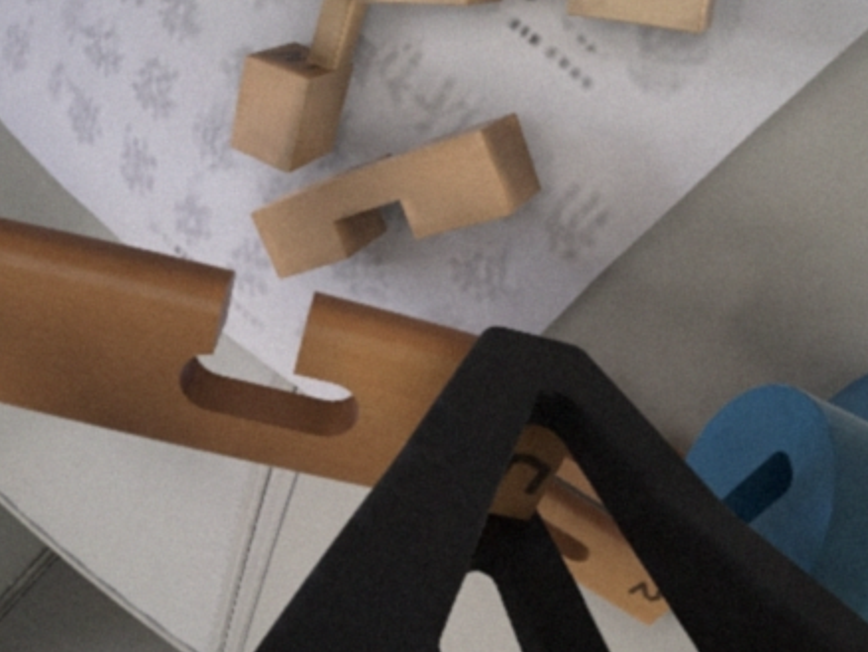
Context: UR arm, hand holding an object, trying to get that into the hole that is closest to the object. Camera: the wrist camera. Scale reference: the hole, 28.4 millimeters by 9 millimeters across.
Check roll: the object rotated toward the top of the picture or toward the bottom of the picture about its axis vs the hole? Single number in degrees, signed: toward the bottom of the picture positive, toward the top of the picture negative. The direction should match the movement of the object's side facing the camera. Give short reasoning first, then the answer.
Across its leading end, its midline runs from (522, 509) to (595, 375)
Matched to the hole, that would run from (520, 497) to (598, 387)
So it's rolled about 11° toward the top of the picture
=> -11
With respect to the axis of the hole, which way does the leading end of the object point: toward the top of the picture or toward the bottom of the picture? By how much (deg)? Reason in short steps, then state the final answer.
Leading end at (556, 447)
50 mm back along its center line: (225, 367)
If it were straight, that would be at (231, 343)
The difference has a component of 24.9 px toward the bottom of the picture
At about 7.4 px/mm, that's 24.9 / 7.4 = 3.4 mm
Its rear end leans asin(3.4 / 50) = 4° that way, so its leading end points toward the top of the picture
=> up, 4°
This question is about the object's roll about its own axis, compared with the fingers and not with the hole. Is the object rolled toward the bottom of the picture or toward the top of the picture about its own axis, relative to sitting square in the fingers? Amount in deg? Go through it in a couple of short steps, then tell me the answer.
Across its leading end, its midline runs from (522, 509) to (595, 375)
Square in the fingers, that would run from (521, 501) to (598, 382)
So it's rolled about 7° toward the top of the picture
=> up, 7°
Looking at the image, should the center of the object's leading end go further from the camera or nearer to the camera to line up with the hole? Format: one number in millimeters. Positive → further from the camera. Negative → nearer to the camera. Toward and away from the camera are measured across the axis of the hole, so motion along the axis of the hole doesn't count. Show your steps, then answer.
Leading end at (556, 447), hole at (739, 507)
Gap along the axis ≈ 40.2 mm
Pushed straight in, it lands at (755, 511)
Its miss has a component of 16.2 px nearer to the camera
Scale that way ≈ 3.39 px/mm
Offset = 16.2 / 3.39 = 4.8 mm
=> +4.8
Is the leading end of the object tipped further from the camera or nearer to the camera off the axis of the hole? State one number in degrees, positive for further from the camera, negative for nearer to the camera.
-1
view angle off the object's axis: 68°
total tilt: 4°
